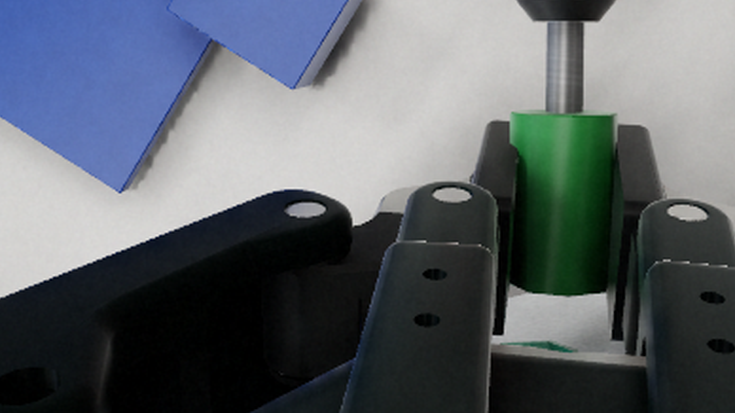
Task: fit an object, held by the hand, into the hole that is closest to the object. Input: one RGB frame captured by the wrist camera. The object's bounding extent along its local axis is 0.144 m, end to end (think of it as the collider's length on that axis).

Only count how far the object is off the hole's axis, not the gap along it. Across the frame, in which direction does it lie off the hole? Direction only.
right

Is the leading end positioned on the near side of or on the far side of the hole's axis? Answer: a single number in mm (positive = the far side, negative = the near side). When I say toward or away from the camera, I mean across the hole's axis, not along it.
3
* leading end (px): x=561, y=284
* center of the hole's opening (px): x=506, y=362
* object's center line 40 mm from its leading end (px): x=565, y=36
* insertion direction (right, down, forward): [0.16, 0.99, 0.06]
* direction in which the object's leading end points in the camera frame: [-0.01, 1.00, 0.08]
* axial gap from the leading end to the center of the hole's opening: 10 mm
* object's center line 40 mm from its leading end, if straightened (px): x=524, y=39
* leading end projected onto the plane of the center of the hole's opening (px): x=571, y=347
